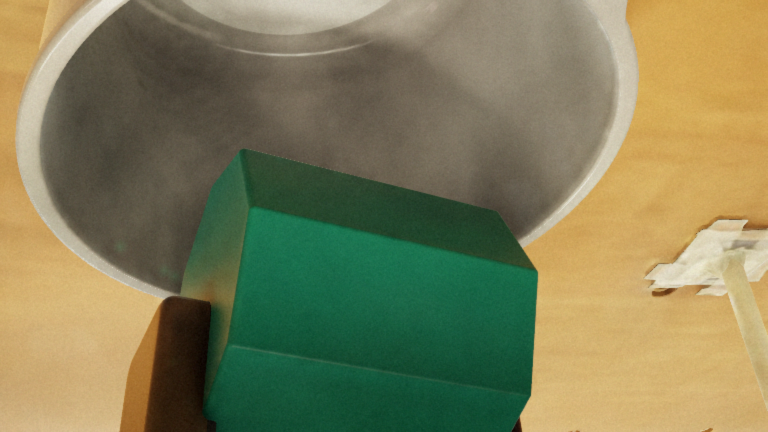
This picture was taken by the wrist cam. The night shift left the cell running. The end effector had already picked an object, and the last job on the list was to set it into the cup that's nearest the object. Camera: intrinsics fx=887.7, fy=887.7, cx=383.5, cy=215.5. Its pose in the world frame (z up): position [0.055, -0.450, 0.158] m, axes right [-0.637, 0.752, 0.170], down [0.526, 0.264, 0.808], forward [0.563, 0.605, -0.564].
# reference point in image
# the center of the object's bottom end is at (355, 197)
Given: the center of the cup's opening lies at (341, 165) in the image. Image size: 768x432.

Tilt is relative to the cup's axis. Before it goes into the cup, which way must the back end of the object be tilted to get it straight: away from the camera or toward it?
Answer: The back end must be tilted 15° toward the camera.

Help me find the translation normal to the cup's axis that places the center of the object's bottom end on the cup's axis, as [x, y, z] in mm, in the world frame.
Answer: [0.8, -0.8, 0.0]

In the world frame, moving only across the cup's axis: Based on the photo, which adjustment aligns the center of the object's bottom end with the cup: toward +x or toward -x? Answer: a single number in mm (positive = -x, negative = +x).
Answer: -0.8

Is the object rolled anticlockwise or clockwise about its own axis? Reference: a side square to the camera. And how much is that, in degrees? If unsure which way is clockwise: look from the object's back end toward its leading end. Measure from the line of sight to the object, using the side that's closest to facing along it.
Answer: clockwise, 20°

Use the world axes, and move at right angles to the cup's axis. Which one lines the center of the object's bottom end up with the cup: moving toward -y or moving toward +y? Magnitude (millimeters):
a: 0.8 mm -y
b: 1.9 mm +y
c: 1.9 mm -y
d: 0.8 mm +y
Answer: a

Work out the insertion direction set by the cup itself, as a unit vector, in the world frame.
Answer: [0.00, 0.00, -1.00]

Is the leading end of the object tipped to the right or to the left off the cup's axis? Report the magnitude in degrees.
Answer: right, 16°

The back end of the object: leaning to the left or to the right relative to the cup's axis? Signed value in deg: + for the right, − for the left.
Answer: -16

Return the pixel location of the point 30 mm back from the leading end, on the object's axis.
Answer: (330, 414)

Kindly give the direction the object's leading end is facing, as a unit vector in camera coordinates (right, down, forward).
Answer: [0.10, -0.94, 0.33]

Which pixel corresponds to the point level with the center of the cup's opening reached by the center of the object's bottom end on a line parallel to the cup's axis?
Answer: (349, 164)

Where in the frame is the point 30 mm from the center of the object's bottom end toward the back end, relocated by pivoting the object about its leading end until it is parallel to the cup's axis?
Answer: (393, 395)

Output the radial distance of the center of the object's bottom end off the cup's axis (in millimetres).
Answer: 1.1 mm
